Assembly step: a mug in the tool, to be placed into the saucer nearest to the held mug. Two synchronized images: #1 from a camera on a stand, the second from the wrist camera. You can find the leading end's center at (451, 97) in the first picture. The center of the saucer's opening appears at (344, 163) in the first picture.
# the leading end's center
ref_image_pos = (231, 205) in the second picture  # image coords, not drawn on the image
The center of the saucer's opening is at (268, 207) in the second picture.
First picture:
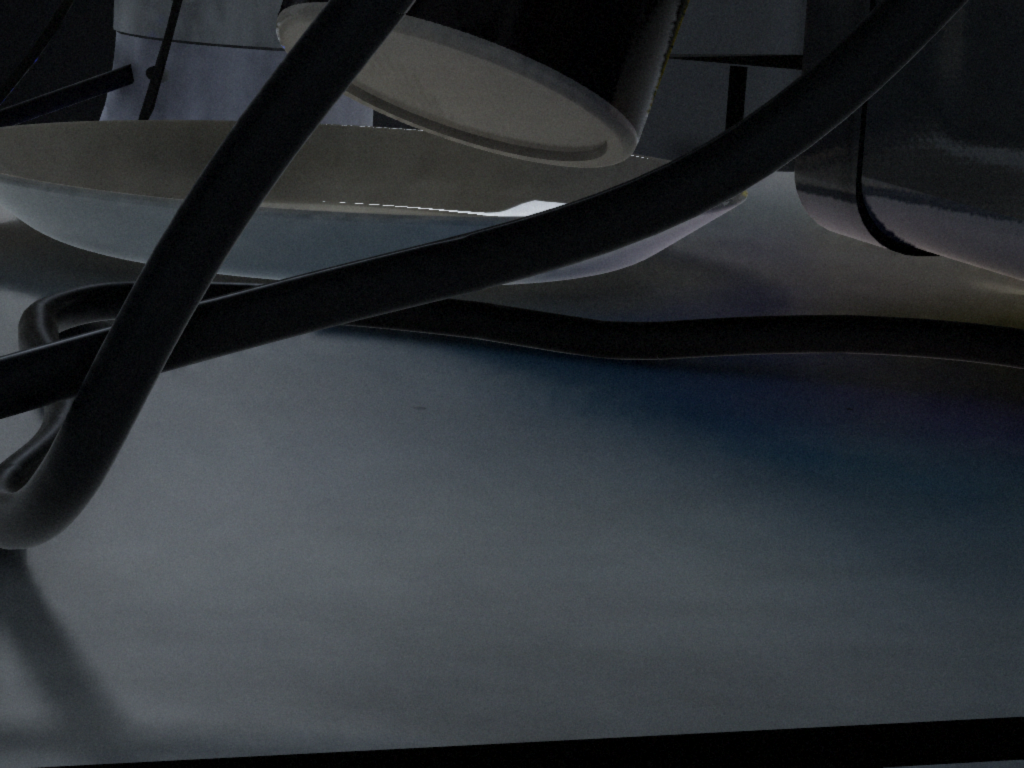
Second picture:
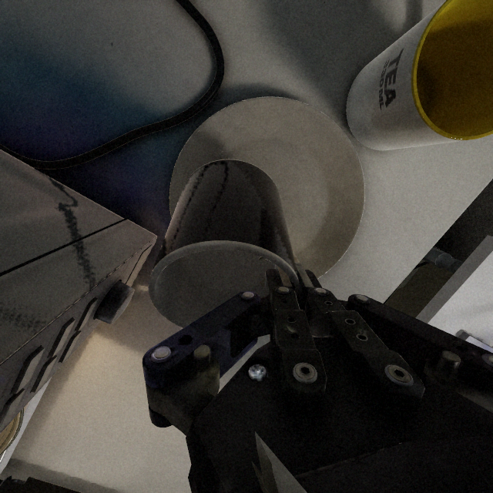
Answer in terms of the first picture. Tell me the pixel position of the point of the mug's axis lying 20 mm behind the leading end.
(479, 16)
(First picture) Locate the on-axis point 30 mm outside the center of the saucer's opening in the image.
(350, 34)
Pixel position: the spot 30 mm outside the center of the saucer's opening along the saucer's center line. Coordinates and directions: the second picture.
(271, 212)
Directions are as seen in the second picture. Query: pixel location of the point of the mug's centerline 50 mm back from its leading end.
(229, 242)
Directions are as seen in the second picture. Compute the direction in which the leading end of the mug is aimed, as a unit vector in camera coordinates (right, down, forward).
[-0.01, -0.67, 0.74]
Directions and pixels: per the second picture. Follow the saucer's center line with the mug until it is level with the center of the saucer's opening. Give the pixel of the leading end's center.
(232, 202)
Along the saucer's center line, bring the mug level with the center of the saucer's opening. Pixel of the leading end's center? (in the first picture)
(446, 180)
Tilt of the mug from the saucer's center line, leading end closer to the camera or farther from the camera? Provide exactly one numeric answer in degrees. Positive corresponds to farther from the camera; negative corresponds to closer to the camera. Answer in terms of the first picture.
-19
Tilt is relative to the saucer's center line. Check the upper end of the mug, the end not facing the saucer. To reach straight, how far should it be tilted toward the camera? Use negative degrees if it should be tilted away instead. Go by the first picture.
19°
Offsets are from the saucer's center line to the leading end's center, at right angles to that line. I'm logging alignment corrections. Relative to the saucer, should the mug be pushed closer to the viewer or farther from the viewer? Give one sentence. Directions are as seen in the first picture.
It should be pushed farther from the viewer.
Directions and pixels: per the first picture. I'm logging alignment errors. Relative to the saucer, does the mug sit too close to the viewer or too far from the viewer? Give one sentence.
It sits too close to the viewer.
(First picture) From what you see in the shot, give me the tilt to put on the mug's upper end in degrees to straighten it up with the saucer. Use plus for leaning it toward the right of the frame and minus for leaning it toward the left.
-16°
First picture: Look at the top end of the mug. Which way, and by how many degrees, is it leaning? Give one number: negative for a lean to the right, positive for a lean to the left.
-16°
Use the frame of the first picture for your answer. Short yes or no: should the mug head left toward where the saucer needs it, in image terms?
Yes
